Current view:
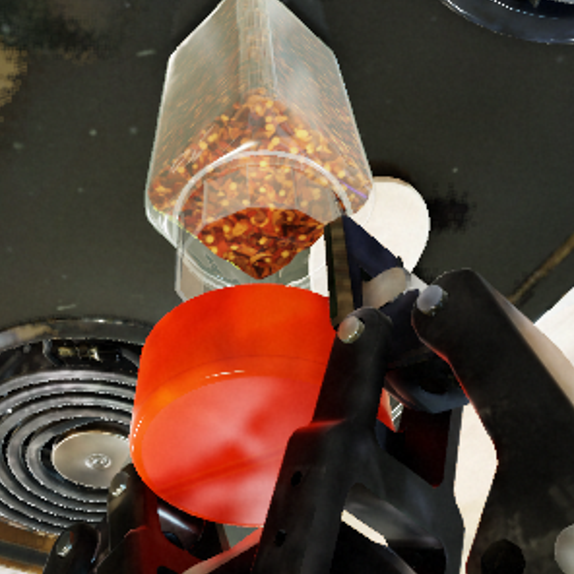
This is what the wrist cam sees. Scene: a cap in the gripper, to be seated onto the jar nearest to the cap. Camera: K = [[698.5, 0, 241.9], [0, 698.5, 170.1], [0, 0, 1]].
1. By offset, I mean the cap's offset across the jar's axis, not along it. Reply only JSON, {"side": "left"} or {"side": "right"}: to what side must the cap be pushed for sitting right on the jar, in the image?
{"side": "right"}
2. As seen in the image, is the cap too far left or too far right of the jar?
Too far left
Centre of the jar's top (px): x=265, y=276
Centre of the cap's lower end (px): x=260, y=372
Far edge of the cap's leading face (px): x=265, y=445
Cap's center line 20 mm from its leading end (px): x=262, y=448
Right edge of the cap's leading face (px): x=382, y=368
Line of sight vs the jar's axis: 42 deg
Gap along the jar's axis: 33 mm
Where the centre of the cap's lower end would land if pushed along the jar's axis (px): x=256, y=276
